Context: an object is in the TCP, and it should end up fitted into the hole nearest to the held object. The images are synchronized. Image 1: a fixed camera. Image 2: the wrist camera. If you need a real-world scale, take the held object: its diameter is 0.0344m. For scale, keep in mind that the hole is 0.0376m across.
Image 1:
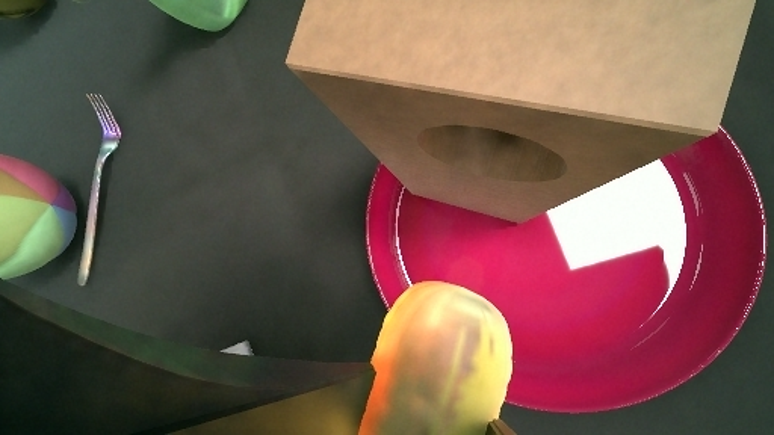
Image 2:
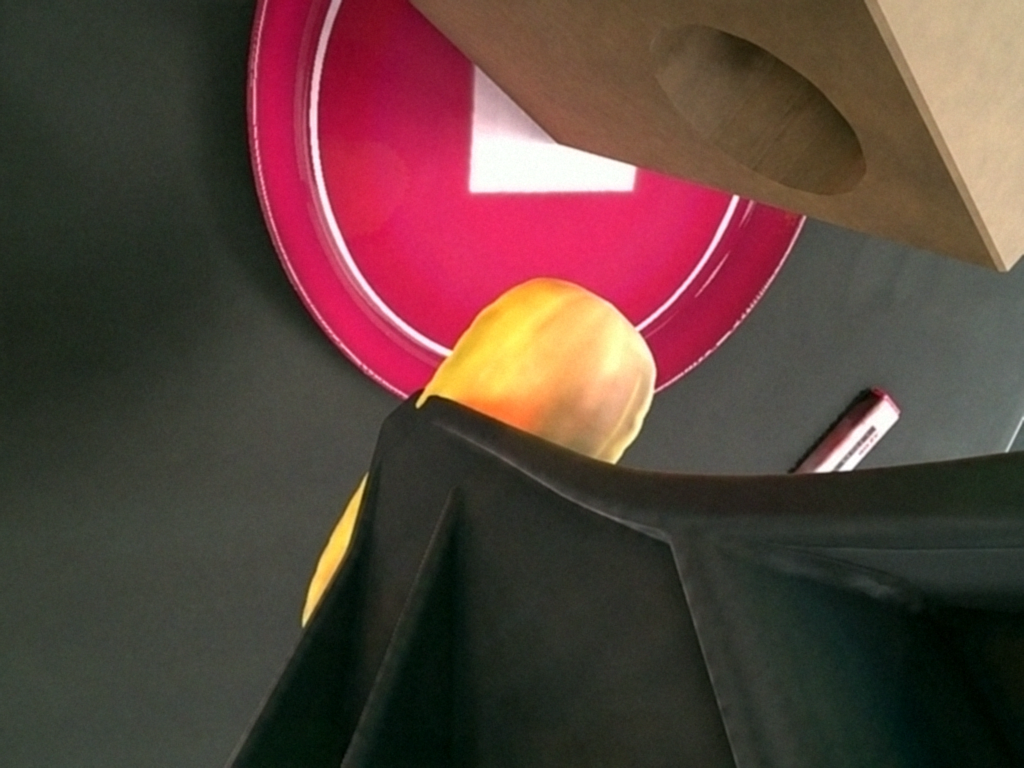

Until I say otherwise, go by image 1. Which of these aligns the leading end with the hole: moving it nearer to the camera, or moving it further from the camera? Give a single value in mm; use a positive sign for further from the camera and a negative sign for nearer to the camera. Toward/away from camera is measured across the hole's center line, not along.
-4.3
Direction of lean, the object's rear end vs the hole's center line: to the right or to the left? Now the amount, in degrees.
0°
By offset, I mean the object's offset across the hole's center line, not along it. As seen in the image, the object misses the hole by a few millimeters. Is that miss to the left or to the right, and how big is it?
To the right, 3.7 mm
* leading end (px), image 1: x=460, y=286
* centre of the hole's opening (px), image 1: x=485, y=158
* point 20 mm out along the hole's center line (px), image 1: x=462, y=231
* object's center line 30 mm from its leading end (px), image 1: x=427, y=394
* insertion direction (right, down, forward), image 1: [0.30, -0.95, 0.02]
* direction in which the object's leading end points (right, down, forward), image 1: [0.30, -0.95, 0.02]
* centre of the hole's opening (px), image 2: x=750, y=117
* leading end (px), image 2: x=610, y=303
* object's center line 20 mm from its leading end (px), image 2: x=538, y=396
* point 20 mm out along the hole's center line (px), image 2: x=665, y=227
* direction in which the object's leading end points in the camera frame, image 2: [0.60, -0.79, -0.16]
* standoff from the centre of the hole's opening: 34.1 mm
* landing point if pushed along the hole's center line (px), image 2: x=742, y=130
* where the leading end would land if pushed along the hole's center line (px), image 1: x=498, y=165
